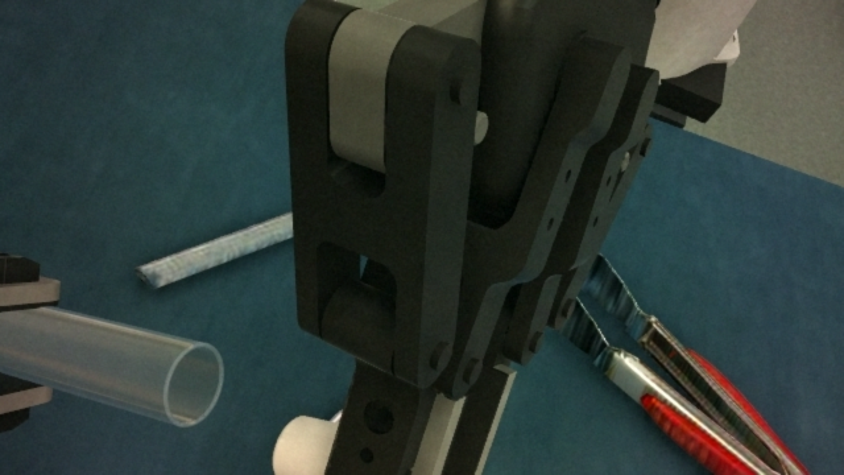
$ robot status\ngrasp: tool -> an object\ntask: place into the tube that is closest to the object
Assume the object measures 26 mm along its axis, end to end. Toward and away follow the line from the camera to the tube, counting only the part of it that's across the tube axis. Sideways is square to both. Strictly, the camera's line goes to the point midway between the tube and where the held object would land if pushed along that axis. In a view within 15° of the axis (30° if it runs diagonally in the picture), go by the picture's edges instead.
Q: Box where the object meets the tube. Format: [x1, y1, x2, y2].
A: [100, 175, 400, 475]
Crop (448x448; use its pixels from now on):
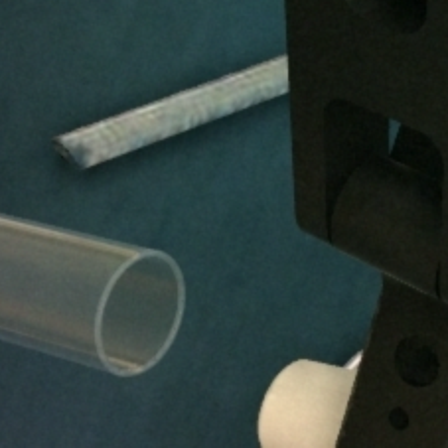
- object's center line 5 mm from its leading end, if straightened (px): (312, 414)
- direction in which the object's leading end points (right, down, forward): [-0.88, -0.20, 0.43]
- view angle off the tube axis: 51 degrees
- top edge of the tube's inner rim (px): (162, 259)
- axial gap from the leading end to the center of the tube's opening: 30 mm

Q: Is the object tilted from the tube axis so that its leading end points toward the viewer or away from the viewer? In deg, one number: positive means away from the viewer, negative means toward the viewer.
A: -2
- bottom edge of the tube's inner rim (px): (125, 369)
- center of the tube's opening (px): (144, 313)
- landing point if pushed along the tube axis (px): (138, 362)
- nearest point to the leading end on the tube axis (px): (292, 353)
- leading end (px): (286, 406)

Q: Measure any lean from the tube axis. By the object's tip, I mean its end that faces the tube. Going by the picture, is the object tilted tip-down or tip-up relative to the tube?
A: tip-up

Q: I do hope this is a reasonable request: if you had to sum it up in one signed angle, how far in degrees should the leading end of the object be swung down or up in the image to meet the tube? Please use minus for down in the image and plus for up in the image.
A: -4°
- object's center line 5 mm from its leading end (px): (312, 416)
